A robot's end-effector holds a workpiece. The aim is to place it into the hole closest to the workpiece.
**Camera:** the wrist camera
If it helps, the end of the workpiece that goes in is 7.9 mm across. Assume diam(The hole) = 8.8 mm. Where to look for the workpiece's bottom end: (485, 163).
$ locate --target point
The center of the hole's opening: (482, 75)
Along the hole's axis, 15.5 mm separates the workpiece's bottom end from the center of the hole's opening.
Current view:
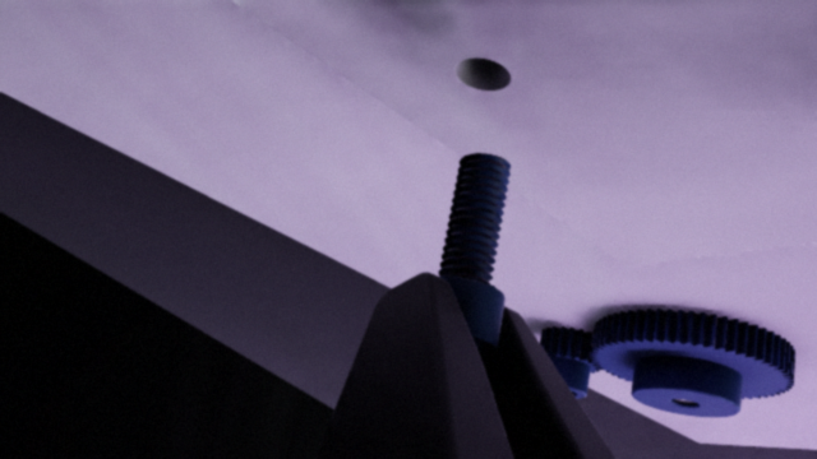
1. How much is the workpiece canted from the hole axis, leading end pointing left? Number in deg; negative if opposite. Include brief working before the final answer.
Leading end at (485, 163)
20 mm back along its center line: (463, 289)
If it were straight, that would be at (459, 285)
The difference has a component of 4.1 px right
At about 6.96 px/mm, that's 4.1 / 6.96 = 0.6 mm
Its back end leans asin(0.6 / 20) = 2° that way, so its leading end points left
Answer: 2

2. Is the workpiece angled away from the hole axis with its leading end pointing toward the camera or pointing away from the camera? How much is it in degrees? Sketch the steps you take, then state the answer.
If it were straight, the workpiece would be seen about 63° from end-on
It's seen about 67° from end-on
Its back end leans 67 - 63 = 4° away from the camera, so its leading end points toward the camera
Answer: toward, 4°

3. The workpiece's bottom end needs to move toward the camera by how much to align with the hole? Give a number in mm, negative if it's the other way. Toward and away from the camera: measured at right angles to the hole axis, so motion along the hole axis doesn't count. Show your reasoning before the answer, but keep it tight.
Leading end at (485, 163), hole at (482, 75)
Gap along the axis ≈ 15.5 mm
Pushed straight in, it lands at (503, 78)
Its miss has a component of 1.2 px toward the camera
Scale that way ≈ 3.47 px/mm
Offset = 1.2 / 3.47 = 0.3 mm
Answer: -0.3

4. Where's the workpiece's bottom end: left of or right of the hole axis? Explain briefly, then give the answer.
Leading end at (485, 163), hole at (482, 75)
Gap along the axis ≈ 15.5 mm
Pushed straight in, it lands at (503, 78)
Its miss has a component of 21.3 px right
Scale that way ≈ 6.29 px/mm
Offset = 21.3 / 6.29 = 3.4 mm
Answer: right
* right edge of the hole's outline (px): (509, 80)
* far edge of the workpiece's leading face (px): (483, 173)
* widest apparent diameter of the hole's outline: 55 px
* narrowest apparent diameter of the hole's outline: 30 px
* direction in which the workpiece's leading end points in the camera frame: [0.19, -0.93, 0.31]
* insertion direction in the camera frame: [0.22, -0.90, 0.37]
